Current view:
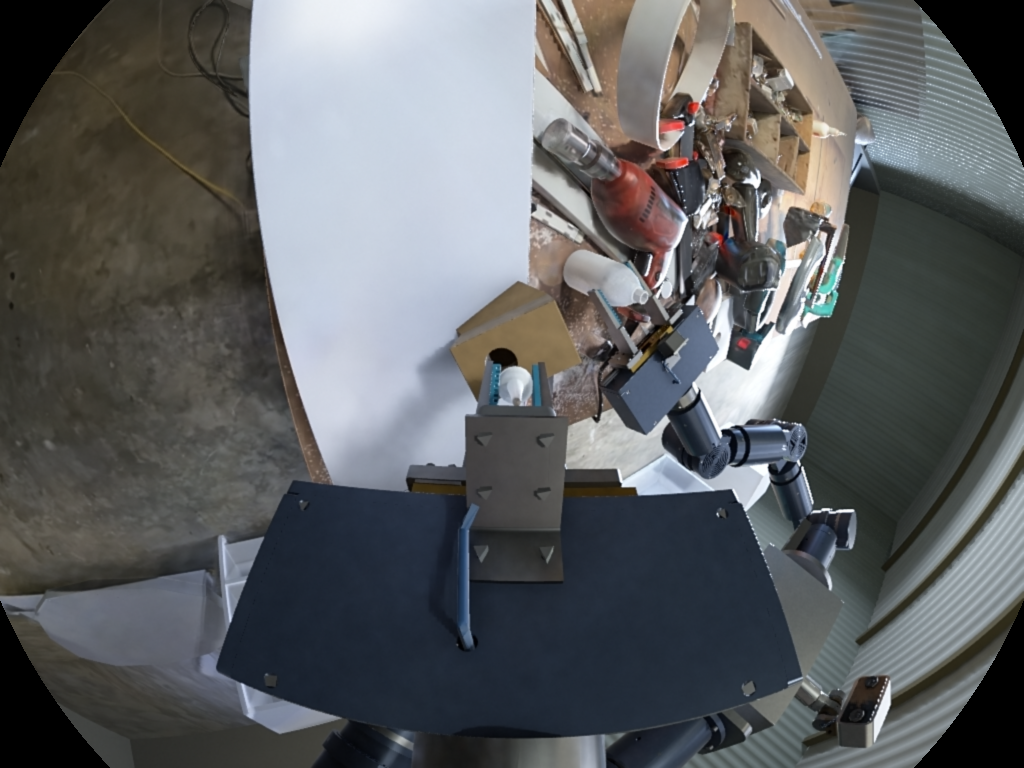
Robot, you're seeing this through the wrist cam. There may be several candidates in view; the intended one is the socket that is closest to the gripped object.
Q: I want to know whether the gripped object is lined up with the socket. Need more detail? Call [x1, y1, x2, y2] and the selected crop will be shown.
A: [410, 300, 590, 480]
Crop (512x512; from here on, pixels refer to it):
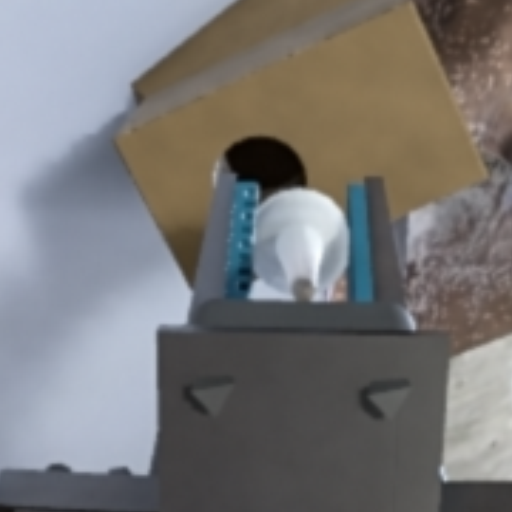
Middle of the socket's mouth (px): [260, 181]
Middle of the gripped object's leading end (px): [298, 238]
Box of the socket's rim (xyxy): [214, 135, 306, 225]
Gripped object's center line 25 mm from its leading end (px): [299, 252]
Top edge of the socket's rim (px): [260, 135]
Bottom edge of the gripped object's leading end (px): [298, 287]
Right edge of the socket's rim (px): [307, 181]
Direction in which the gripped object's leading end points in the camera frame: [0.00, -0.10, 1.00]
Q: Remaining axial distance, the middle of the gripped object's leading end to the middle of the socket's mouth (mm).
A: Can't tell exactly when looking along the axis: about 20 to 46 mm. A side view would help.
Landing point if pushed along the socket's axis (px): [299, 194]
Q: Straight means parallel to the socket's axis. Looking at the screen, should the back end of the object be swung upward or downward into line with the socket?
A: downward
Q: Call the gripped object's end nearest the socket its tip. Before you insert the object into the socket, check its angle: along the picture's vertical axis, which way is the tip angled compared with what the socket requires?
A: Down
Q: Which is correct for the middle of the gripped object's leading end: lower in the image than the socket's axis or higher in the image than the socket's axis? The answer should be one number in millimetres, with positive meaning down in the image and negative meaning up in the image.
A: 3
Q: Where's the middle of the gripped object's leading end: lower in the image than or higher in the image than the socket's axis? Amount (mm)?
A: 3 mm lower
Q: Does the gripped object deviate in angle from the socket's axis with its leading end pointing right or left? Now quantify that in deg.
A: 1° left
